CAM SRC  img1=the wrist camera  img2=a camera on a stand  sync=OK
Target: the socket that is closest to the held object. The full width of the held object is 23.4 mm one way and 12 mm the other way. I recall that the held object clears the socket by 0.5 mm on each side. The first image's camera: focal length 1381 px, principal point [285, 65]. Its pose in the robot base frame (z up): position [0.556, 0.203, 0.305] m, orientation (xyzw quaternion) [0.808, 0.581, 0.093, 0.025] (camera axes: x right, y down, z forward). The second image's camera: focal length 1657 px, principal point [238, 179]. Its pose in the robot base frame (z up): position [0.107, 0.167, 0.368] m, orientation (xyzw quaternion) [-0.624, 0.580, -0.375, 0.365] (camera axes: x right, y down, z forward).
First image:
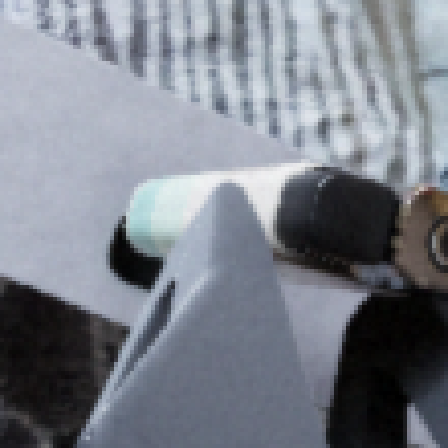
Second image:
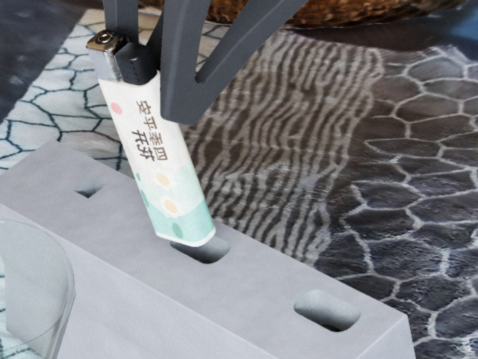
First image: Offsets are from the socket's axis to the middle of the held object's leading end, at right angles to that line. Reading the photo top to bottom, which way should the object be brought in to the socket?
Toward the bottom
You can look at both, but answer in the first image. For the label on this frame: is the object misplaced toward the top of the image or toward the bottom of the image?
Top
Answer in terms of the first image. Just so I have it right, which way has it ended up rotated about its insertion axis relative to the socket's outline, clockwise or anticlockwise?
Anticlockwise
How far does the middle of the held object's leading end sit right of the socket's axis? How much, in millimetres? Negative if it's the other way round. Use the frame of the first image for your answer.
0
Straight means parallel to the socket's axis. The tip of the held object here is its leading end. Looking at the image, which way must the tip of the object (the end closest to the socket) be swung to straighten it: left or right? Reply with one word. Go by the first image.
right
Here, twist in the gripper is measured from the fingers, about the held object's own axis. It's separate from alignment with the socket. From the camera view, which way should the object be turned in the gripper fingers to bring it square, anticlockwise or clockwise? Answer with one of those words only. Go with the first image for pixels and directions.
clockwise
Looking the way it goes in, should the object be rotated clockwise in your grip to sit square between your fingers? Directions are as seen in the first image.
Yes
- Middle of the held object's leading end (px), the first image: [196, 228]
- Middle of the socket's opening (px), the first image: [180, 262]
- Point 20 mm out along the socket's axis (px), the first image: [207, 265]
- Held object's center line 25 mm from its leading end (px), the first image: [245, 229]
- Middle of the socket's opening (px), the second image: [200, 244]
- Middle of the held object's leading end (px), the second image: [186, 232]
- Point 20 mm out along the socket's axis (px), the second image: [187, 201]
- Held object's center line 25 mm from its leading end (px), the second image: [165, 176]
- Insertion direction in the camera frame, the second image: [0.21, 0.78, 0.59]
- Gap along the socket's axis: 10 mm
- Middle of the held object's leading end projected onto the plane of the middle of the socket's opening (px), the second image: [192, 255]
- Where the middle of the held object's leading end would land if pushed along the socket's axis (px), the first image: [182, 228]
